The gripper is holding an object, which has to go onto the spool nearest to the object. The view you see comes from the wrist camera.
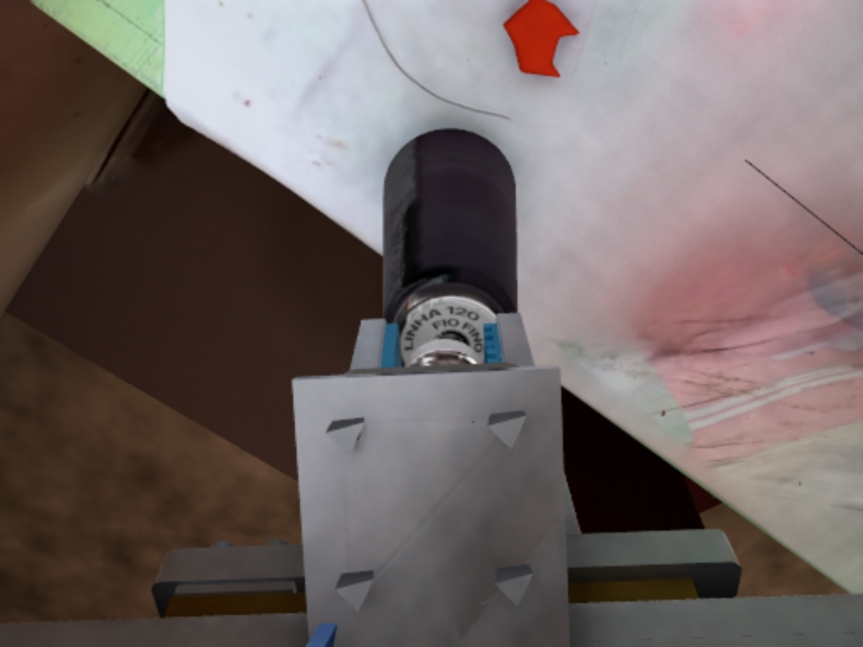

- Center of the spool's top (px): (450, 346)
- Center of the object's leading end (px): (444, 377)
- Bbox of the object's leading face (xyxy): [403, 337, 486, 414]
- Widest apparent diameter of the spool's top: 119 px
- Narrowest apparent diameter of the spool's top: 98 px
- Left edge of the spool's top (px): (390, 347)
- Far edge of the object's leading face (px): (445, 414)
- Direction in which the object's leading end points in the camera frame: [0.02, -0.32, 0.95]
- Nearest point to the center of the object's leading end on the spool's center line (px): (450, 375)
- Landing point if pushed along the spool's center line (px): (444, 348)
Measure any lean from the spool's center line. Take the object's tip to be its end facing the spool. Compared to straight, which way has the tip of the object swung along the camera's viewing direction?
Away from the camera
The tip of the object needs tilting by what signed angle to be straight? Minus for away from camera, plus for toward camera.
+13°
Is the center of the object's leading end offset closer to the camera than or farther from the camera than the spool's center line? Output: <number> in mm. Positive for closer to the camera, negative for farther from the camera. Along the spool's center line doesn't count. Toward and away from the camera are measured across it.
-0.4
